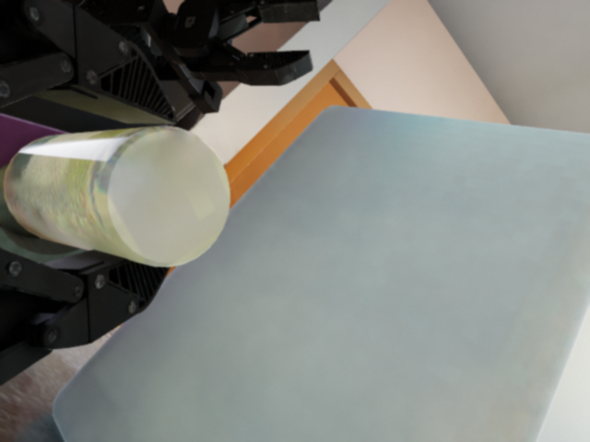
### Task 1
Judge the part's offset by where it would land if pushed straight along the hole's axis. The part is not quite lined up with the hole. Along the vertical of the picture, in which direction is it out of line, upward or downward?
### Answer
Upward
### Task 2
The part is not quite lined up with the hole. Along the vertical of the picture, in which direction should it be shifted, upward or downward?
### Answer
Downward
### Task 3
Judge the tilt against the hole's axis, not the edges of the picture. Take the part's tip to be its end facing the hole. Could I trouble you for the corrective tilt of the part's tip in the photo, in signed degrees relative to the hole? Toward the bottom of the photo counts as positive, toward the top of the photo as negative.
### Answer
-11°
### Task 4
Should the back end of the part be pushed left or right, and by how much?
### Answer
Left, 3°
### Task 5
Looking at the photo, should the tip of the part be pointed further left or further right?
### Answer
It should be pointed further right.
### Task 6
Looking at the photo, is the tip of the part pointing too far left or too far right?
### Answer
It's pointing too far left.
